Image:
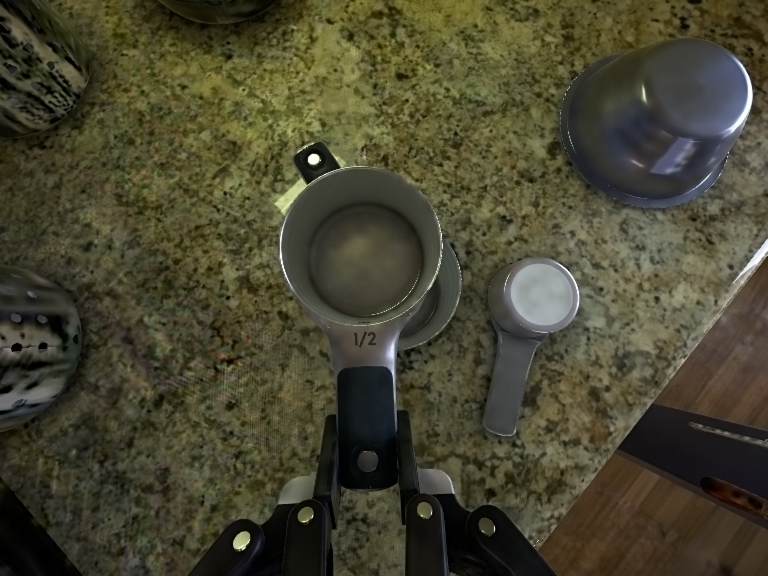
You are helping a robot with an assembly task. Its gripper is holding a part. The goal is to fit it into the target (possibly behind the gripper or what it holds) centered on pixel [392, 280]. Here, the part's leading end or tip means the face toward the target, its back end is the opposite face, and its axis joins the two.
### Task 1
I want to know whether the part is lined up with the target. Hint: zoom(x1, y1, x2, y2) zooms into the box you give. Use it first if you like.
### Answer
zoom(180, 140, 520, 480)
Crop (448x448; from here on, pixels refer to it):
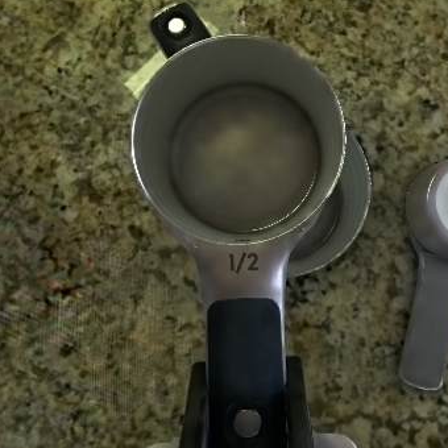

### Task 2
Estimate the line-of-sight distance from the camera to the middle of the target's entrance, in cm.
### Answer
19.9 cm

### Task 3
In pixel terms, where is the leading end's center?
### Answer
(243, 157)

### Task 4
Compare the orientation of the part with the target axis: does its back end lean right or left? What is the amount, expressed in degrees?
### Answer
Left, 1 deg

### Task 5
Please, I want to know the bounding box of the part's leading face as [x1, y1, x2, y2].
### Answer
[165, 81, 321, 235]

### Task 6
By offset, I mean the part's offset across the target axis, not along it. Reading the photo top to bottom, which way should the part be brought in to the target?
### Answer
Toward the bottom

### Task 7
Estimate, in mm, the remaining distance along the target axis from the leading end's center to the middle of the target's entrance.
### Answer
Can't tell exactly from nearly end-on: roughly 18 to 39 mm. A side view would help.

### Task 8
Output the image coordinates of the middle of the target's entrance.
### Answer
(279, 184)

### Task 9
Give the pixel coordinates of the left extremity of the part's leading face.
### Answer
(165, 157)

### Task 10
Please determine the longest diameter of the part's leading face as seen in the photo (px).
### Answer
157 px

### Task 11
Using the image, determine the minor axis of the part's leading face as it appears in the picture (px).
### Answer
153 px

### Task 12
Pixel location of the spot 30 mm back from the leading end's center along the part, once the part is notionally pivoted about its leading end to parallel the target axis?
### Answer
(239, 136)

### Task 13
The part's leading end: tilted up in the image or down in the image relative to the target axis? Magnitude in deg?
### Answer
Up, 3 deg
